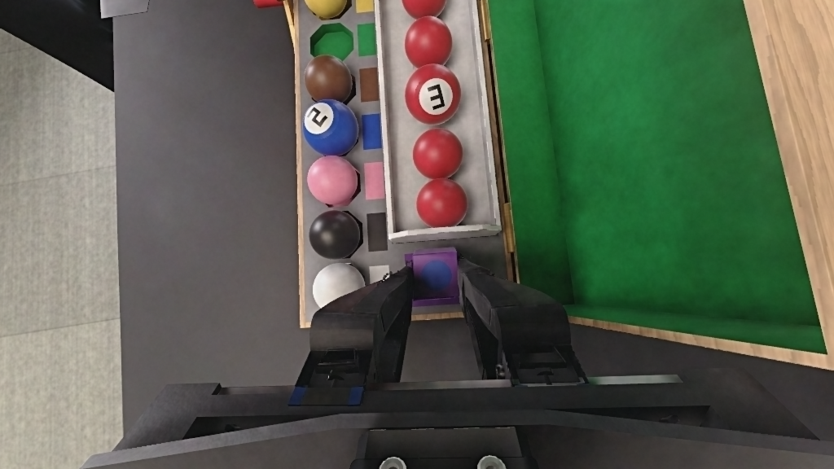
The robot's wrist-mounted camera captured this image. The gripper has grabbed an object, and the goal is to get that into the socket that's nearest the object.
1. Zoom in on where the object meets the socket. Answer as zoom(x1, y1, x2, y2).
zoom(370, 210, 490, 330)
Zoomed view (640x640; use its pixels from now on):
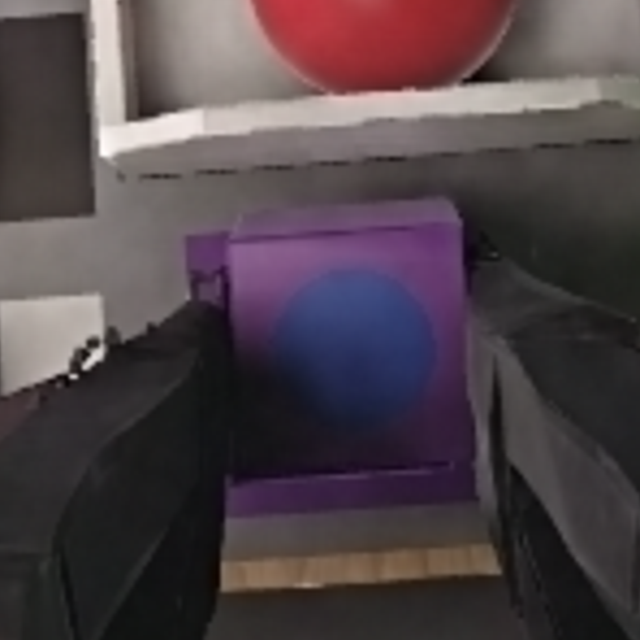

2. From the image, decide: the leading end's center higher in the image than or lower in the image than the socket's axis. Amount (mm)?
5.9 mm higher

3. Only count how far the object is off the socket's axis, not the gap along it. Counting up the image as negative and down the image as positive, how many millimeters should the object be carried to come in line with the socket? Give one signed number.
+5.9 mm

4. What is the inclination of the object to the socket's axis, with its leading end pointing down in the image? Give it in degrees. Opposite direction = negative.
-12

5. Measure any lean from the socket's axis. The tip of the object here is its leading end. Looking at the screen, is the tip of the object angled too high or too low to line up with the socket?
Too high
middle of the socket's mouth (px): [332, 366]
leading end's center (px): [352, 309]
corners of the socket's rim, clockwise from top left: [215, 262], [437, 249], [452, 473], [226, 484]
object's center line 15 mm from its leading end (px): [353, 336]
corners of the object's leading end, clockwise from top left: [239, 211], [450, 196], [465, 406], [256, 420]
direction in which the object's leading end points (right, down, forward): [0.06, -0.07, 1.00]
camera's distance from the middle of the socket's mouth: 19.7 cm
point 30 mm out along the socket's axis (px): [329, 366]
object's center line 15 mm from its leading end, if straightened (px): [353, 304]
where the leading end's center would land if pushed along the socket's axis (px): [352, 314]
